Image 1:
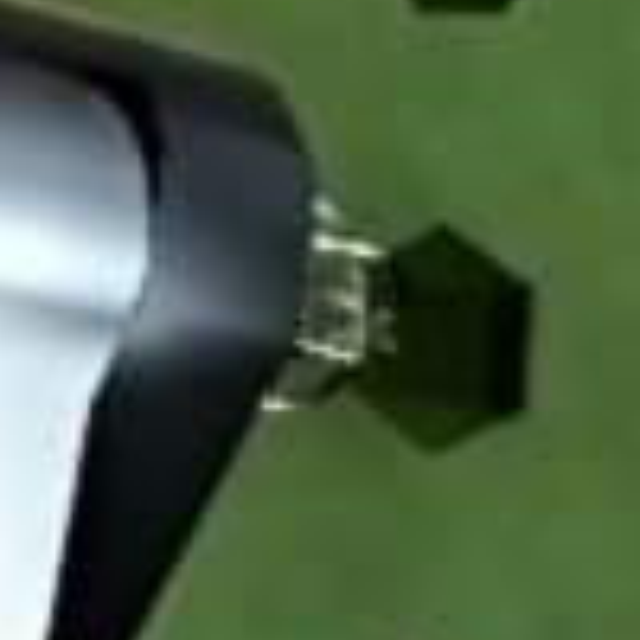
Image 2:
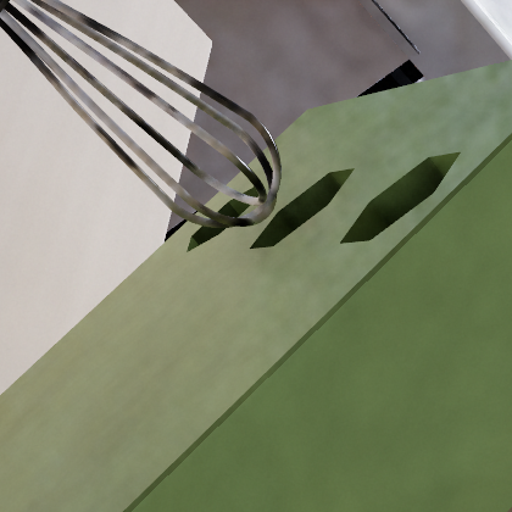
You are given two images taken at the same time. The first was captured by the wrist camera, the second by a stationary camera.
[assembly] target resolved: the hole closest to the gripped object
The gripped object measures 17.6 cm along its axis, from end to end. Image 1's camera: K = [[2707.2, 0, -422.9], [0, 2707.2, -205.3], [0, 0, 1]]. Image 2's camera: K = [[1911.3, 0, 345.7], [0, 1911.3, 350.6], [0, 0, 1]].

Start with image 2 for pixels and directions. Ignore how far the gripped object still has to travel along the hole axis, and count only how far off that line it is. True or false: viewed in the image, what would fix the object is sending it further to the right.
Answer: True
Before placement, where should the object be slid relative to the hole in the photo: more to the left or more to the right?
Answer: It should be slid more to the right.
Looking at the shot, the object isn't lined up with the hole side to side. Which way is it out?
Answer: Left
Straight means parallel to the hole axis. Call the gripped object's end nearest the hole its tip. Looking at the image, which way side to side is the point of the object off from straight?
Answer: Right
